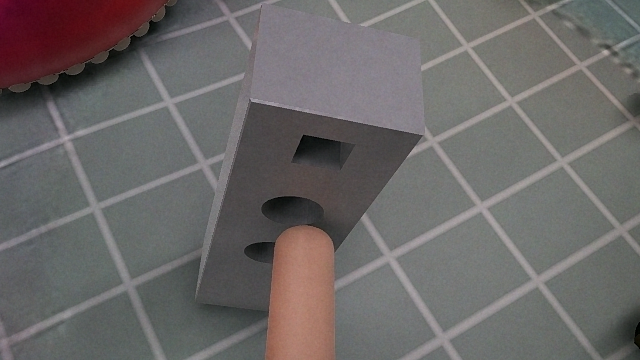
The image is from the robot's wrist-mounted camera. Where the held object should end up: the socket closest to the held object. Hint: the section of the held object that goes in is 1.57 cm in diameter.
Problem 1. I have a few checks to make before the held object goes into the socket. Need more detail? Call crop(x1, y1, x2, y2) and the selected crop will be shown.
crop(190, 100, 450, 360)
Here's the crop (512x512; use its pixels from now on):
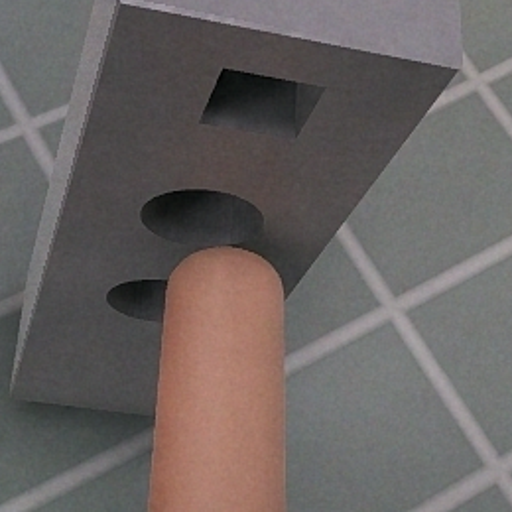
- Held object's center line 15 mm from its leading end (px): [222, 363]
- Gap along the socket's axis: 4.1 mm
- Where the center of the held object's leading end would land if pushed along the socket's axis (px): [227, 247]

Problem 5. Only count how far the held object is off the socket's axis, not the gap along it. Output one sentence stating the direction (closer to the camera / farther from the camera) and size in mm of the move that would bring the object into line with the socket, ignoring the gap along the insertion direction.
Move it 7.9 mm closer to the camera.
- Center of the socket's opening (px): [202, 219]

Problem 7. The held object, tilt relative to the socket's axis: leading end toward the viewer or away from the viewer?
Away
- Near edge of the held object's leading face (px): [228, 238]

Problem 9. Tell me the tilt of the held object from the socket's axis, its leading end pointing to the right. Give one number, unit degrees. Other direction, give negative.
-1

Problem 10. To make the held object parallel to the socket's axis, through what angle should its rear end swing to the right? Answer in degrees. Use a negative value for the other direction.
-1
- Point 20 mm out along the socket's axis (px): [191, 363]
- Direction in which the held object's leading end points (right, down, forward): [0.01, -0.67, 0.74]
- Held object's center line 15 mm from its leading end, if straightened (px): [219, 379]
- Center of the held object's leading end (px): [225, 274]
